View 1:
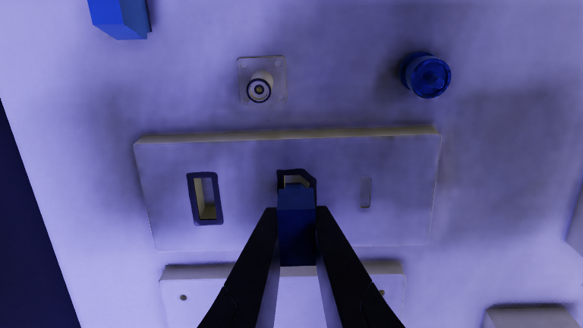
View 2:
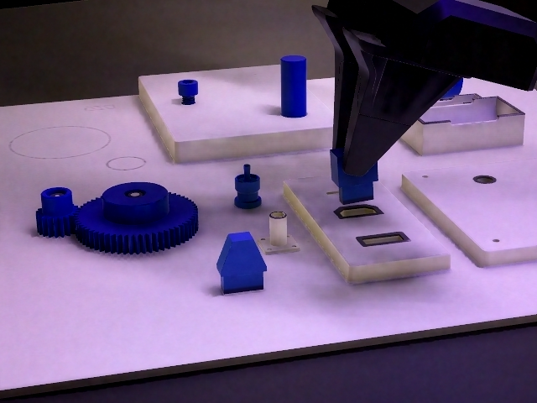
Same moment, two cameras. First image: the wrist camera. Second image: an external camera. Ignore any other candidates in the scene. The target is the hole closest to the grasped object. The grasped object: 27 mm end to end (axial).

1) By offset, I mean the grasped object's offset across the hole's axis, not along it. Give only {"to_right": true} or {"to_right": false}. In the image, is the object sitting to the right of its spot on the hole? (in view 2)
{"to_right": false}

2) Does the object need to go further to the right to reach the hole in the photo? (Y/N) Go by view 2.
Y

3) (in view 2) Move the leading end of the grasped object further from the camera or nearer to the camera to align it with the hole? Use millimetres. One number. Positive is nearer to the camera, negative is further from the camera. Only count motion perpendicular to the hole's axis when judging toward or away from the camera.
-0.5

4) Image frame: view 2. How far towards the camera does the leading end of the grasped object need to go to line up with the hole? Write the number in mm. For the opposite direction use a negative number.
-0.5

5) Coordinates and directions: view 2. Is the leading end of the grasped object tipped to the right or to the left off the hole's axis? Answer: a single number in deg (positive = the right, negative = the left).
4

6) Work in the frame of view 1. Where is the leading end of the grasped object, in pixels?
(296,202)

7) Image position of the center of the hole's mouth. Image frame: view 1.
(297,195)

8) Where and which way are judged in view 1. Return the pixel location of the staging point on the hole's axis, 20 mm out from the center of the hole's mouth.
(297,223)

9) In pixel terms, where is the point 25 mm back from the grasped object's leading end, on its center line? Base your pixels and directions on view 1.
(297,236)

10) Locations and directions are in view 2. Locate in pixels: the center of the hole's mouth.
(357,211)

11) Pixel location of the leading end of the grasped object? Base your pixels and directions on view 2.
(356,199)

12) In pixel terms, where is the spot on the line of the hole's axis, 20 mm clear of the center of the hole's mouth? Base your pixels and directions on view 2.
(357,174)

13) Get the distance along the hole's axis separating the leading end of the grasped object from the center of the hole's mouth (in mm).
6.5 mm

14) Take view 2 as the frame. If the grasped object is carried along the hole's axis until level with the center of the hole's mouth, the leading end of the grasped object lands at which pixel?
(355,211)

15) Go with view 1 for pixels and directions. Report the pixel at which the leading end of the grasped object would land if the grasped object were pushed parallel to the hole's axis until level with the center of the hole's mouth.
(296,194)

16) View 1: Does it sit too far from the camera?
No.

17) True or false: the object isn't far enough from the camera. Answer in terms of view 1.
True
